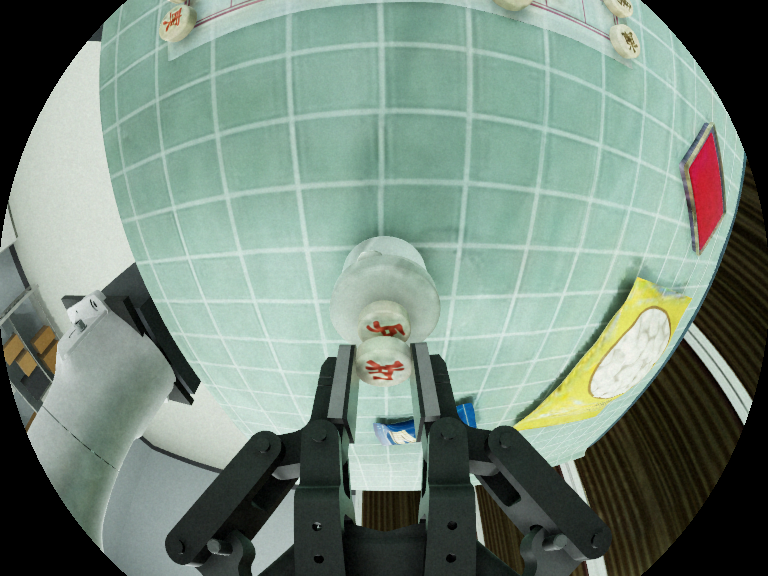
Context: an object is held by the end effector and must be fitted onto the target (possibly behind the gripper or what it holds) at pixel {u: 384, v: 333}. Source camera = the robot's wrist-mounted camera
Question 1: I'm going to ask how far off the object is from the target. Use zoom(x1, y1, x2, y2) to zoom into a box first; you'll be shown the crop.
zoom(340, 290, 450, 400)
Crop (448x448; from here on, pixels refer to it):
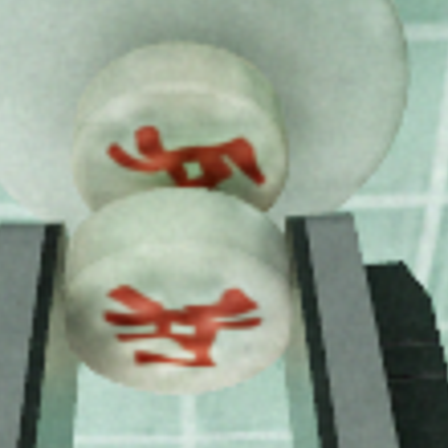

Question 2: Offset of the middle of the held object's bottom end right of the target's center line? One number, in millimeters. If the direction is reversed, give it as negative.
-0.4
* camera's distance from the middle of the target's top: 12.3 cm
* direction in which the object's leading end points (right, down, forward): [-0.01, -0.56, 0.83]
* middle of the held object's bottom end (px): (177, 261)
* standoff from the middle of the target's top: 9.0 mm

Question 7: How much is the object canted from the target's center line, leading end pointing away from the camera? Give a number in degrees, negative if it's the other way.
-1
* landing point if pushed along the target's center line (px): (176, 204)

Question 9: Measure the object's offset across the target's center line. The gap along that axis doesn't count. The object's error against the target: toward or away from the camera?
Away

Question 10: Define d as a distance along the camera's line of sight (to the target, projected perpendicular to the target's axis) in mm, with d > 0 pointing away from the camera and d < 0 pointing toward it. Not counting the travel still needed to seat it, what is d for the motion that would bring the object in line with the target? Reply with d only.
-4.5
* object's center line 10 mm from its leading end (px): (178, 332)
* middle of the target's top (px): (180, 176)
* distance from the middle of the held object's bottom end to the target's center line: 4.5 mm
